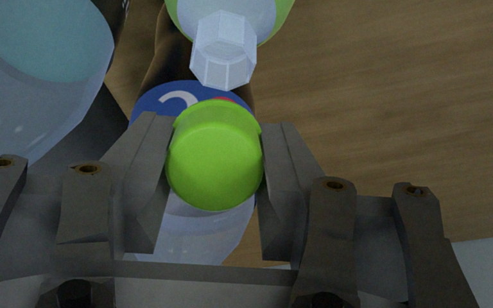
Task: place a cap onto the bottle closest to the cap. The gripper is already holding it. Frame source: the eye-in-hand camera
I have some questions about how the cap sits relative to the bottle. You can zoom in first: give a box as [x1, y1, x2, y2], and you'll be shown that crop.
[90, 0, 350, 260]
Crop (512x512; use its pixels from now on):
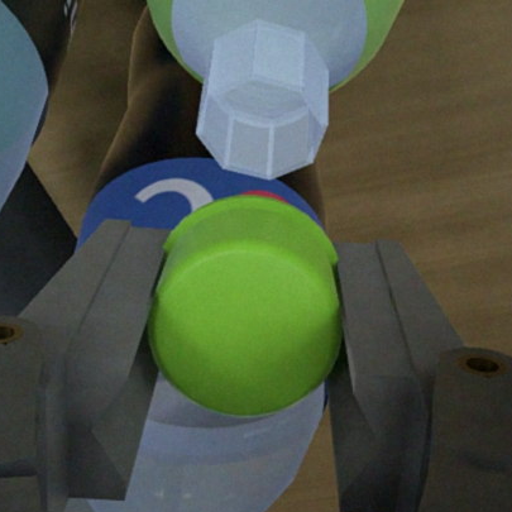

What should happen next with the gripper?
Swing the cap's rear end 28 degrees farther from the camera, pivoting on its leading end. Shift the cap 0.0017 m closer to the camera. Then slide it straight on.
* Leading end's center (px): (248, 287)
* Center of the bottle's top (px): (261, 129)
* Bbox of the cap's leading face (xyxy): [154, 195, 342, 372]
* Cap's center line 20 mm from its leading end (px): (245, 328)
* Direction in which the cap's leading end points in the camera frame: [-0.03, -0.34, 0.94]
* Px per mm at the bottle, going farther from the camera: 3.9
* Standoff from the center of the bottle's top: 0.0424 m
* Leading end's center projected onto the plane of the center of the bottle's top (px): (260, 136)
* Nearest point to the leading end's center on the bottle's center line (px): (250, 280)
